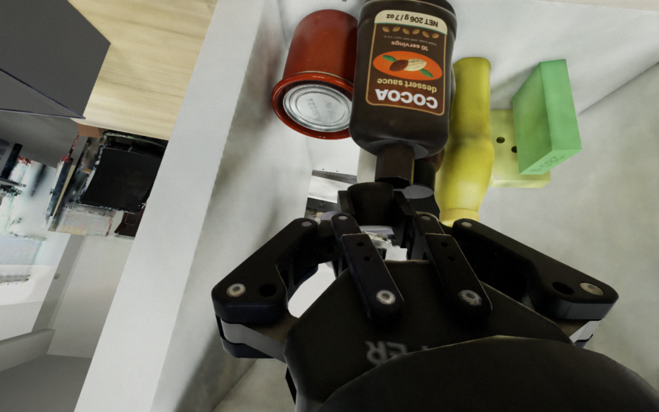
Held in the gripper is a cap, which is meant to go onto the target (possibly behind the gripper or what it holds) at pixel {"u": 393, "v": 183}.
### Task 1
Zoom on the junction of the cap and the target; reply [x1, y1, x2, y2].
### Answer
[300, 130, 440, 270]
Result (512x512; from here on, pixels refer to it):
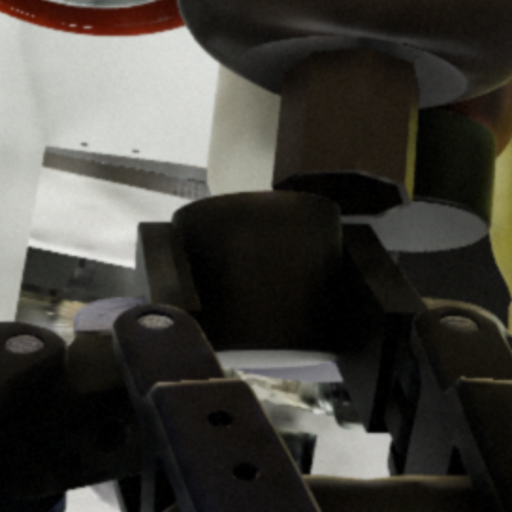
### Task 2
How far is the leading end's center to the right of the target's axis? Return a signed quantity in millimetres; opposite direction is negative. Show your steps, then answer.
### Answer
Leading end at (254, 214), target at (340, 195)
Gap along the axis ≈ 5.8 mm
Pushed straight on, it lands at (258, 184)
Its miss has a component of 83.5 px left
Scale that way ≈ 5.6 px/mm
Offset = 83.5 / 5.6 = 14.9 mm
Answer: -14.9
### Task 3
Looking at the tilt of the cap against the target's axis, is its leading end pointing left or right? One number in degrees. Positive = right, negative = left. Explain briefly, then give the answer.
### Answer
Leading end at (254, 214)
20 mm back along its center line: (257, 323)
If it were straight, that would be at (242, 321)
The difference has a component of 14.7 px right
At about 5.75 px/mm, that's 14.7 / 5.75 = 2.6 mm
Its tail end leans asin(2.6 / 20) = 7° that way, so its leading end points left
Answer: -7
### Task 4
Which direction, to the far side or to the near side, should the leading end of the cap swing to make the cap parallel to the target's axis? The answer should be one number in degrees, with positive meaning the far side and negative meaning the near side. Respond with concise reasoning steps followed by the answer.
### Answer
If it were straight, the cap would be seen about 70° from end-on
It's seen about 75° from end-on
Its tail end leans 75 - 70 = 5° to the far side, so its leading end points to the near side
Answer: 5
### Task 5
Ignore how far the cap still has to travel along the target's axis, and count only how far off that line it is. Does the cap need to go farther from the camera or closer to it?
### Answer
Farther from the camera, by 2.5 mm.
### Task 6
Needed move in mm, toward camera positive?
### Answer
-2.5 mm
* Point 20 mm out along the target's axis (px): (331, 301)
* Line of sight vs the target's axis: 69°
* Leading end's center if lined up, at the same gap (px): (338, 225)
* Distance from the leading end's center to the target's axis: 15.1 mm
